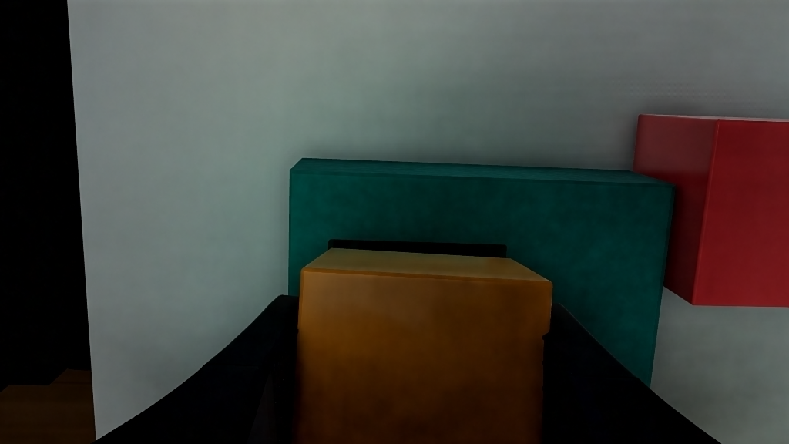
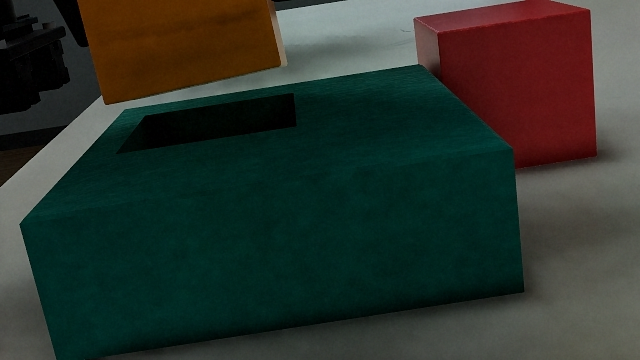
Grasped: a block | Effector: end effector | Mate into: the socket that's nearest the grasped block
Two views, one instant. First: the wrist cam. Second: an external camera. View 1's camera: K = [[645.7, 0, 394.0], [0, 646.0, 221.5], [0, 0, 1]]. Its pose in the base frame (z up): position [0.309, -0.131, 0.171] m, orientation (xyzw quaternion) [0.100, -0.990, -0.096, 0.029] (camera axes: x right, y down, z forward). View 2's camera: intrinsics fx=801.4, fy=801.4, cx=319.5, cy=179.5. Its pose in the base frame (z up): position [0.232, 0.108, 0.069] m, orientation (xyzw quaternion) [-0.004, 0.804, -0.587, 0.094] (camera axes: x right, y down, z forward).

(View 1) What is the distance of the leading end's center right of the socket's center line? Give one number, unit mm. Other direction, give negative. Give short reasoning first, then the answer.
Leading end at (416, 343), socket at (414, 326)
Gap along the axis ≈ 9.3 mm
Pushed straight in, it lands at (413, 328)
Its miss has a component of 1.4 px left
Scale that way ≈ 4.28 px/mm
Offset = 1.4 / 4.28 = 0.3 mm
Answer: -0.3

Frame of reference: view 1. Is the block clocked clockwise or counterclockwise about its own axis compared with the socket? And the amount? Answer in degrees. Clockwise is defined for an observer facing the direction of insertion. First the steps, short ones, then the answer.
Across its leading end, its midline runs from (325, 337) to (507, 348)
Matched to the socket, that would run from (325, 339) to (507, 347)
So it's rolled about 1° clockwise
Answer: 1 degree clockwise

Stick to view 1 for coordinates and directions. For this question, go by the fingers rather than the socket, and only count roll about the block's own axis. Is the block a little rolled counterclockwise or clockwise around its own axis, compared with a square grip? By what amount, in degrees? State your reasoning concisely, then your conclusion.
Across its leading end, its midline runs from (325, 337) to (507, 348)
Square in the fingers, that would run from (325, 338) to (507, 347)
So it's rolled about 1° clockwise
Answer: 1 degree clockwise

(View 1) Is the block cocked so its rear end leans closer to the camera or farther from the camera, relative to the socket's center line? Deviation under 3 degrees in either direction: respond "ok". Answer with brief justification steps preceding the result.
Leading end at (416, 343)
30 mm back along its center line: (418, 381)
If it were straight, that would be at (428, 408)
The difference has a component of 27.0 px closer to the camera
At about 5.33 px/mm, that's 27.0 / 5.33 = 5.1 mm
Its rear end leans asin(5.1 / 30) = 10° that way, so its leading end points farther from the camera
Answer: closer

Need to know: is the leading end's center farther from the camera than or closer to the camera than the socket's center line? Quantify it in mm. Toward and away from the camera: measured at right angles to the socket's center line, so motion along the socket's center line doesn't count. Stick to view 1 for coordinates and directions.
0.3 mm farther

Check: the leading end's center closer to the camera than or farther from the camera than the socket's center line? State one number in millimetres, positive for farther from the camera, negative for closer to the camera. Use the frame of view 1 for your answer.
0.3

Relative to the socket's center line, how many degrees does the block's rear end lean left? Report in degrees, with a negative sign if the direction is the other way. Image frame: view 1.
2

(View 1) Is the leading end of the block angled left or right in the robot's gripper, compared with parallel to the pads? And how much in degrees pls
0 degrees

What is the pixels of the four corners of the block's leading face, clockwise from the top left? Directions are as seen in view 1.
(329, 247), (513, 258), (501, 438), (320, 426)

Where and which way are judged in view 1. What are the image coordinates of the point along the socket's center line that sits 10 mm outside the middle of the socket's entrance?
(417, 343)

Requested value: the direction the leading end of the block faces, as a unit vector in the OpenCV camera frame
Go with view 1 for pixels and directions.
[0.02, -0.04, 1.00]

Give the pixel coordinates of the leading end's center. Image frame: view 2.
(205, 84)

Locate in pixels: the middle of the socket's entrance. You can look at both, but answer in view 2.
(213, 120)

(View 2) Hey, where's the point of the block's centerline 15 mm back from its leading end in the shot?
(190, 22)

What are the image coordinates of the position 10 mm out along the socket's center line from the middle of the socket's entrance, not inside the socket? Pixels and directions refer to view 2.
(205, 80)

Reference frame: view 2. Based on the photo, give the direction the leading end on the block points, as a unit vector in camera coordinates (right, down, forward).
[0.22, 0.97, 0.14]

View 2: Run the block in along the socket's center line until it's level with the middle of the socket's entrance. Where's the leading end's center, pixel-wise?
(212, 120)
